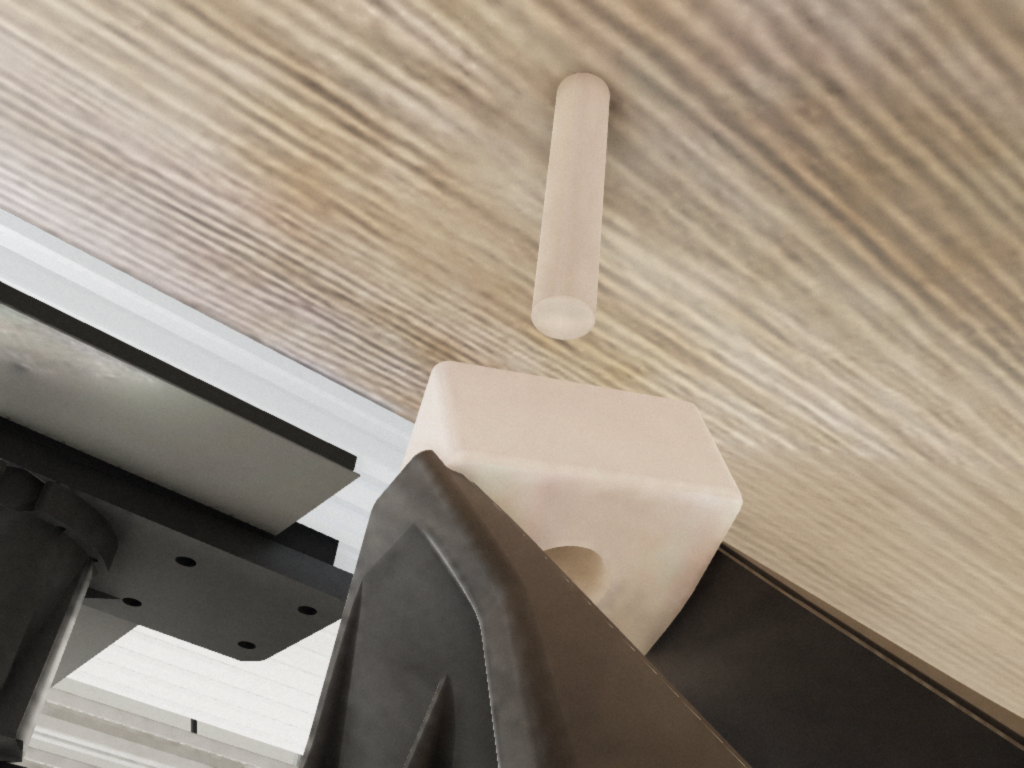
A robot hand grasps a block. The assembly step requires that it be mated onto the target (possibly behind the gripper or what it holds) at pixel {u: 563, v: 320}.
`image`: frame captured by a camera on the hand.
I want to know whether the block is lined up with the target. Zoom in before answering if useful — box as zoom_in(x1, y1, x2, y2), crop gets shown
zoom_in(380, 170, 950, 740)
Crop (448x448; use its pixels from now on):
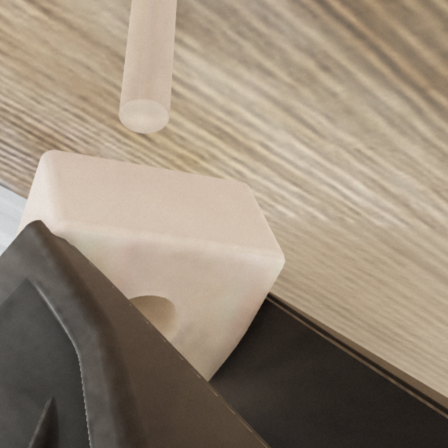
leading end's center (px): (118, 246)
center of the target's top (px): (143, 118)
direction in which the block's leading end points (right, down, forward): [-0.16, -0.58, 0.80]
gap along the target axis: 30.5 mm
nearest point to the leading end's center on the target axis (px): (129, 271)
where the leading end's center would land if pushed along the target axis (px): (135, 90)
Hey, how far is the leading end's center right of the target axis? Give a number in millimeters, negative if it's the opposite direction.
-1.9
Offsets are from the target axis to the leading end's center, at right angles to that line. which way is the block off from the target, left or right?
left
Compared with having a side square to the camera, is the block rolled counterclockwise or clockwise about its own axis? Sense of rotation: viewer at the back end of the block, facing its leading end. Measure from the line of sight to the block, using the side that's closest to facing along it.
clockwise
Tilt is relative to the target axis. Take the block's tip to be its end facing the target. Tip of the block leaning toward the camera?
No
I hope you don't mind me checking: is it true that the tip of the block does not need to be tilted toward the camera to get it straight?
No
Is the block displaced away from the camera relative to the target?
No
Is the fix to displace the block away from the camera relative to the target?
Yes
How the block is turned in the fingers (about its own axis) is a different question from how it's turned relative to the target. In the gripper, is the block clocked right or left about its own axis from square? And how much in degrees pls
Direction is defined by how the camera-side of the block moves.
left, 10 degrees
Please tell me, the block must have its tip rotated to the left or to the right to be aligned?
To the right.
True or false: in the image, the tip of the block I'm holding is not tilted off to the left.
False
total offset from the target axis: 6.9 mm
